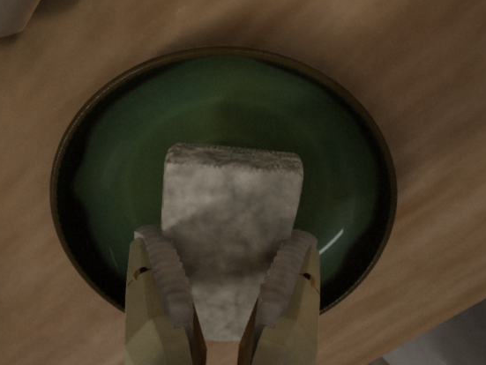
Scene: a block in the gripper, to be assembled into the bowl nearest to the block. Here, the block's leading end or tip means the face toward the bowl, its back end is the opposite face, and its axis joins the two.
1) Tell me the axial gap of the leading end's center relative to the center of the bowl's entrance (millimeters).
5.5 mm

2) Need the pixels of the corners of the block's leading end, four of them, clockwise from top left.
(176, 140), (296, 151), (270, 307), (169, 301)

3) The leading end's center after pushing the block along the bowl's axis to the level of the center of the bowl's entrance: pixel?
(228, 226)

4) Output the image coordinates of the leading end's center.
(228, 232)

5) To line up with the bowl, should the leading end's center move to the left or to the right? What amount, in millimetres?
Left, 0.4 mm

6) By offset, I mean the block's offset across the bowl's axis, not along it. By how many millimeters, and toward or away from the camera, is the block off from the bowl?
3.4 mm away from the camera.

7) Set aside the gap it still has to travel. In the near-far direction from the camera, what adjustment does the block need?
Move it nearer the camera.

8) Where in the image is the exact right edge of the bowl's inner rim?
(387, 226)

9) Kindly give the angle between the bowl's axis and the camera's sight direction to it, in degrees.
36 deg

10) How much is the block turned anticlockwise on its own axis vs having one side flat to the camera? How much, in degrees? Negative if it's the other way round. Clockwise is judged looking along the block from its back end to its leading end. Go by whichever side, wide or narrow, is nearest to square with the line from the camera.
-2

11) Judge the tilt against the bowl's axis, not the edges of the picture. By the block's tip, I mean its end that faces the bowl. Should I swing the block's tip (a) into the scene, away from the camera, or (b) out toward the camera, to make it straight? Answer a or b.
b

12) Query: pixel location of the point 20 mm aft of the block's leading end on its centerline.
(227, 253)

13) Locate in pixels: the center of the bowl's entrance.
(228, 221)

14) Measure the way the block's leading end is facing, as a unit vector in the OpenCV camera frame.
[-0.04, -0.36, 0.93]
